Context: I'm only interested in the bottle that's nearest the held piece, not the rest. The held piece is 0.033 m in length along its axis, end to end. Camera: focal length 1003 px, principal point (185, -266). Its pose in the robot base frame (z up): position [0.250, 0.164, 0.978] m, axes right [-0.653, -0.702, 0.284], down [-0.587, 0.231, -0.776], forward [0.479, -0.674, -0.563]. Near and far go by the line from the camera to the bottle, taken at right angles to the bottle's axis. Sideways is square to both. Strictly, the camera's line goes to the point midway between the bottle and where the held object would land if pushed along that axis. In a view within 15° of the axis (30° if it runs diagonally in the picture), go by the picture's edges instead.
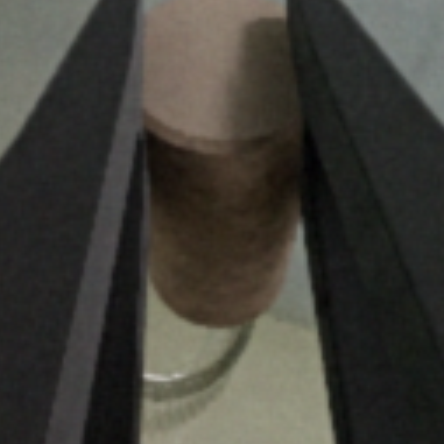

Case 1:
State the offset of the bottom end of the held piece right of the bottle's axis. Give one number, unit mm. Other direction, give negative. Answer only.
6.4
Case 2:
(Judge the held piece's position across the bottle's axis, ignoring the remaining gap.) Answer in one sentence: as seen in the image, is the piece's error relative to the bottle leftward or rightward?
Its error is rightward.
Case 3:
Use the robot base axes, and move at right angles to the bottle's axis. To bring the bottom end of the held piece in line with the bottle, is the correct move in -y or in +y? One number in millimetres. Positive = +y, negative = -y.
5.4
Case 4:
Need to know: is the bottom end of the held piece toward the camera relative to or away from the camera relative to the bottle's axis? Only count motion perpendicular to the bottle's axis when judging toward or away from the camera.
away
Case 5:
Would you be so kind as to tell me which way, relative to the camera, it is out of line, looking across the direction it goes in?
Away from the camera
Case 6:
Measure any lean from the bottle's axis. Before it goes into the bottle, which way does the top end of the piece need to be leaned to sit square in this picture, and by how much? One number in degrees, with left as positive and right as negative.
-18°
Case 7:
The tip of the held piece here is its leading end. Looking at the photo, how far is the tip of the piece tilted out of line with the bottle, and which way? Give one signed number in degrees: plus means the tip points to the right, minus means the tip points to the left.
18°
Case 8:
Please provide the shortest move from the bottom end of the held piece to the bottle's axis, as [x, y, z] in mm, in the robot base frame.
[5.0, 5.4, 0.0]
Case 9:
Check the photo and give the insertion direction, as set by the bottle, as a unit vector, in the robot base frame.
[0.00, 0.00, -1.00]
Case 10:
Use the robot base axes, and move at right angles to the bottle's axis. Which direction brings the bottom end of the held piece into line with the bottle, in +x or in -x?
+x
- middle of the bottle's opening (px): (152, 265)
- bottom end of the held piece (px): (217, 264)
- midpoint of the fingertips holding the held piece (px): (215, 15)
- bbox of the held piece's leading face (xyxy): [147, 203, 287, 333]
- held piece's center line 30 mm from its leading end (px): (222, 82)
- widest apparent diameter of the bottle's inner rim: 193 px
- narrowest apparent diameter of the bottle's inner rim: 169 px
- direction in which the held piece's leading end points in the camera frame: [0.00, 0.89, 0.46]
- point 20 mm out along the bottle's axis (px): (201, 178)
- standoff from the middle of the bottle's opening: 2.5 mm
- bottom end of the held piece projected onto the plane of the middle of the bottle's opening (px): (211, 274)
